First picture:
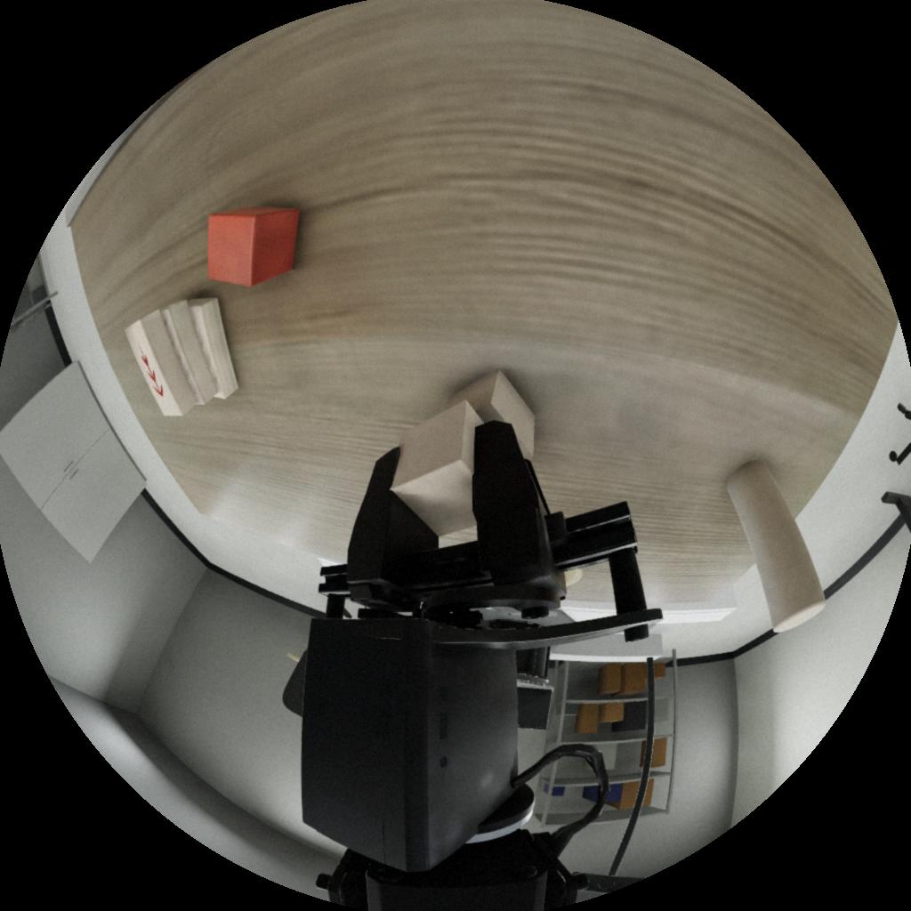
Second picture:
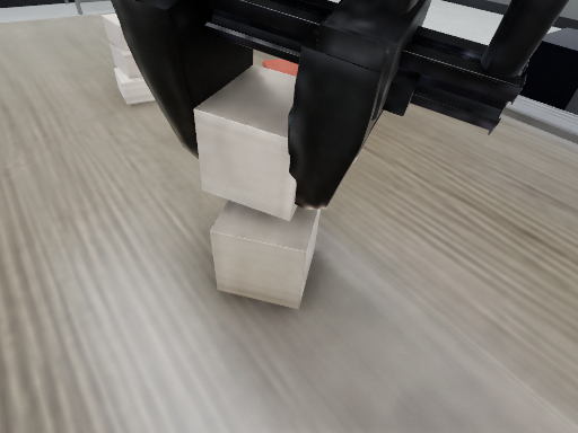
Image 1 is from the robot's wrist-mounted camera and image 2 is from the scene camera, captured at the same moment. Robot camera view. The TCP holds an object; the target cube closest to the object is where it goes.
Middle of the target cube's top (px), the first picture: (482, 446)
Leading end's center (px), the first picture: (454, 443)
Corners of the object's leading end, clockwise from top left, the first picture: (401, 433), (466, 398), (507, 453), (445, 478)
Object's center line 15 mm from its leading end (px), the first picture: (451, 472)
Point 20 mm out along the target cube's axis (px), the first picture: (474, 483)
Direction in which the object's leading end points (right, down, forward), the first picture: [0.07, -0.69, 0.72]
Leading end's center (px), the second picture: (263, 176)
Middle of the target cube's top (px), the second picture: (270, 209)
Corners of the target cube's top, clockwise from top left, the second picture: (242, 175), (323, 191), (306, 252), (208, 230)
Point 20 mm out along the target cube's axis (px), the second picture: (272, 153)
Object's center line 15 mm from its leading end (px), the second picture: (266, 138)
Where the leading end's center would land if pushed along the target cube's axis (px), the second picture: (263, 188)
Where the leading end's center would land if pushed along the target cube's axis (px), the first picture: (457, 435)
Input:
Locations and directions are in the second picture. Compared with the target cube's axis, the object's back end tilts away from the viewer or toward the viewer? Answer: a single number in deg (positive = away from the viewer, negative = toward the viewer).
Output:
-7
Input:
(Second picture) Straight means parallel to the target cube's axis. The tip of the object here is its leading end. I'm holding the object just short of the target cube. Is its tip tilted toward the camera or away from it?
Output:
Away from the camera.
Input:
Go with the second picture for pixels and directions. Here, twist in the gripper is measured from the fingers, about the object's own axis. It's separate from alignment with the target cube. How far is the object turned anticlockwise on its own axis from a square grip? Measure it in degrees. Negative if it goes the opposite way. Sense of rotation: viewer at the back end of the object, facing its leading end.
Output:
6
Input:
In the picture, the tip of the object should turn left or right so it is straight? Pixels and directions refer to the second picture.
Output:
right
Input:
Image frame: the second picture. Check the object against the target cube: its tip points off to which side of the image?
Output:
Left
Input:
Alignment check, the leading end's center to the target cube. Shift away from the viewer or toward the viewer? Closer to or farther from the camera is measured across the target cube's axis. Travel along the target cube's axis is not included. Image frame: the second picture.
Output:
Toward
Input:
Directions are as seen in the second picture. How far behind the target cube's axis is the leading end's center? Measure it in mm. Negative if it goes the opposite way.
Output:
10.3
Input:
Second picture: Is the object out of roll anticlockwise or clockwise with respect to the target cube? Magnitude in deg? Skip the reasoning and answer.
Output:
6° clockwise
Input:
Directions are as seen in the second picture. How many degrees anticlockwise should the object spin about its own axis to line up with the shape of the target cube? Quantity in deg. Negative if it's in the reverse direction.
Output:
6
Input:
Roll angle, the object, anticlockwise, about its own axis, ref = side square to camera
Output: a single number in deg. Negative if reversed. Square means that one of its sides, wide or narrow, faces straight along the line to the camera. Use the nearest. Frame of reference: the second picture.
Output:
-20
